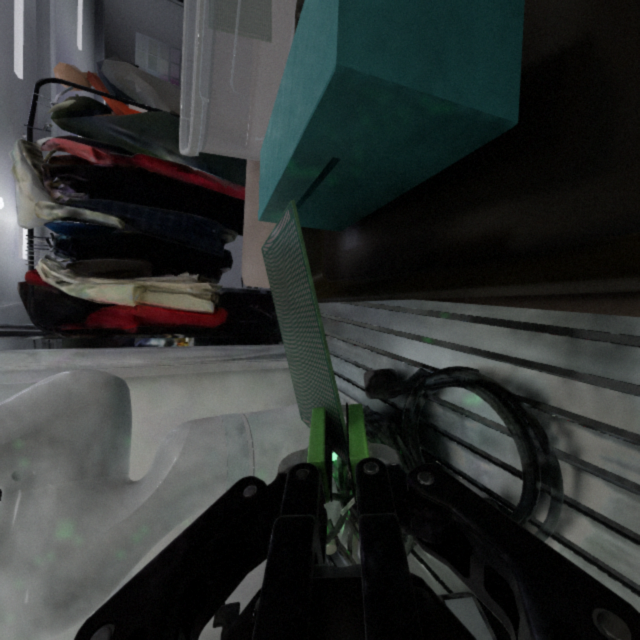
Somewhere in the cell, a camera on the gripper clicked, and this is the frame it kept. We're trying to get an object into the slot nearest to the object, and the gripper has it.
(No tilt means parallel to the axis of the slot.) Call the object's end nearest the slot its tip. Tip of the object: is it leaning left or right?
Left.
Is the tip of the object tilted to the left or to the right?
The tip is tilted to the left.
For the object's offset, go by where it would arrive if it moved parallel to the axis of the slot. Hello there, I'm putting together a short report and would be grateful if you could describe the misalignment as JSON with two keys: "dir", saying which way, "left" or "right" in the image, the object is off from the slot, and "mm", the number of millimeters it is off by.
{"dir": "left", "mm": 18.3}
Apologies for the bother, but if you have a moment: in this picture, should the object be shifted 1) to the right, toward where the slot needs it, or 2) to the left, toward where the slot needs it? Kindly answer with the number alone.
1
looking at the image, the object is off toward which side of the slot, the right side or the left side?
the left side
